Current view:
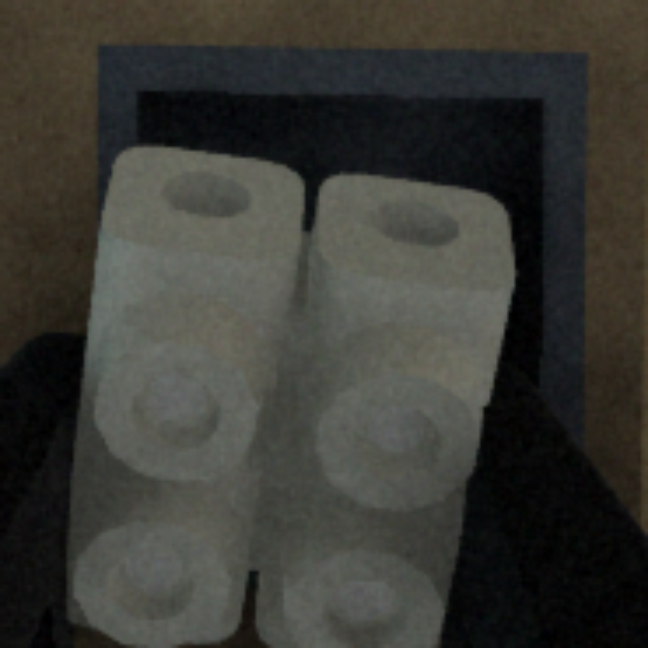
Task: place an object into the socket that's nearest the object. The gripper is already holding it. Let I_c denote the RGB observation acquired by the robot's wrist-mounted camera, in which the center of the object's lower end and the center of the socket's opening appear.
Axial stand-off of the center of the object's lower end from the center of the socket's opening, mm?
Can't tell exactly from nearly end-on: probably 0 to 13 mm. A side view would settle it.
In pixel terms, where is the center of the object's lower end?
(283, 353)
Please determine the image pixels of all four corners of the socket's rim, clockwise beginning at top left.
(137, 90), (543, 99), (539, 558), (137, 535)
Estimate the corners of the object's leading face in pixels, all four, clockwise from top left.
(123, 140), (502, 193), (430, 549), (79, 502)
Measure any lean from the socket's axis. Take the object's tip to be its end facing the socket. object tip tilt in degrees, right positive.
-7.4
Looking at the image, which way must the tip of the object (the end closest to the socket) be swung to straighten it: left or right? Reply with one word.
right
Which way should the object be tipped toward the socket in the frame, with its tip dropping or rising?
dropping
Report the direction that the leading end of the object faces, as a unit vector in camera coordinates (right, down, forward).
[0.03, -0.39, 0.92]
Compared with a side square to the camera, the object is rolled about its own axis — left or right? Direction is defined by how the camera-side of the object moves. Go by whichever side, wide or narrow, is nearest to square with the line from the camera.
Right
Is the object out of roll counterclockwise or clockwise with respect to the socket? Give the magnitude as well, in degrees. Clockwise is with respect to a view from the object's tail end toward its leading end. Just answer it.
9.8 degrees clockwise
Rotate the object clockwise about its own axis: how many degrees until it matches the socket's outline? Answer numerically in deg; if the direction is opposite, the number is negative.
-9.8
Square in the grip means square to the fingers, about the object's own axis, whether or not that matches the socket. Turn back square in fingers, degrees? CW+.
-4.7°
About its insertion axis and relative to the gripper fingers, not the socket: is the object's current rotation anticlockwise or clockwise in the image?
clockwise
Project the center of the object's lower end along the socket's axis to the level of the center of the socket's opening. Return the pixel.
(309, 321)
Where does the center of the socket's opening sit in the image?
(336, 322)
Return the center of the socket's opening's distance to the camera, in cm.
12.5 cm
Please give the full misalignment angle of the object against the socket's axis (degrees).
21.7
